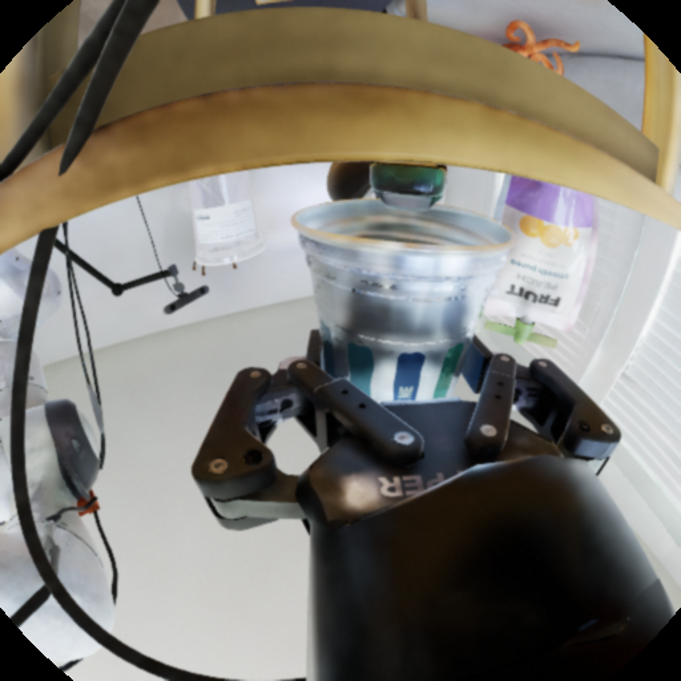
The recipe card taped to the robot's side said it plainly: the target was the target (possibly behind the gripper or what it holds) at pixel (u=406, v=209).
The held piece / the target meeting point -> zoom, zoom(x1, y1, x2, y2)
zoom(230, 80, 560, 410)
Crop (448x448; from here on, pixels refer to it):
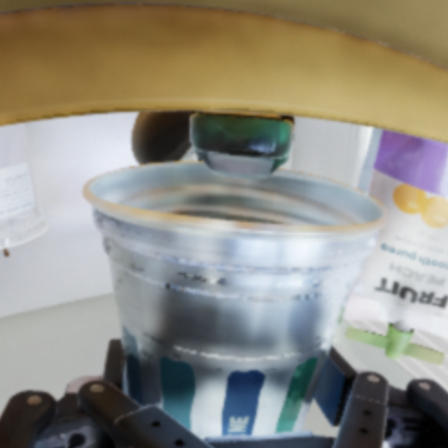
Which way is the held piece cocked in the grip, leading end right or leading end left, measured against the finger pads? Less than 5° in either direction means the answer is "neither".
neither
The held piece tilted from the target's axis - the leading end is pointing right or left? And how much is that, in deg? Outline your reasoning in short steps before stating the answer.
Leading end at [237, 181]
50 mm back along its center line: [226, 318]
If it were straight, that would be at [228, 316]
The difference has a component of 1.2 px left
At about 2.72 px/mm, that's 1.2 / 2.72 = 0.4 mm
Its rear end leans asin(0.4 / 50) = 0° that way
=> 0°
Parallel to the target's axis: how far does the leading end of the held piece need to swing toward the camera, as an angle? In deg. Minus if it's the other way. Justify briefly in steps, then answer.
Leading end at [237, 181]
50 mm back along its center line: [226, 318]
If it were straight, that would be at [228, 316]
The difference has a component of 1.7 px toward the camera
At about 1.4 px/mm, that's 1.7 / 1.4 = 1.2 mm
Its rear end leans asin(1.2 / 50) = 1° that way, so its leading end points away from the camera
=> +1
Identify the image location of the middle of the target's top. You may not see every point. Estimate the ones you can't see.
[240, 176]
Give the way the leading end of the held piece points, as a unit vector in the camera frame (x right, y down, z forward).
[-0.01, -0.82, -0.58]
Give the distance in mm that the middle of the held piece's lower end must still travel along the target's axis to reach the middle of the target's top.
2.1 mm
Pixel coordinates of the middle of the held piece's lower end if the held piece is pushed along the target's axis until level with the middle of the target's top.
[237, 174]
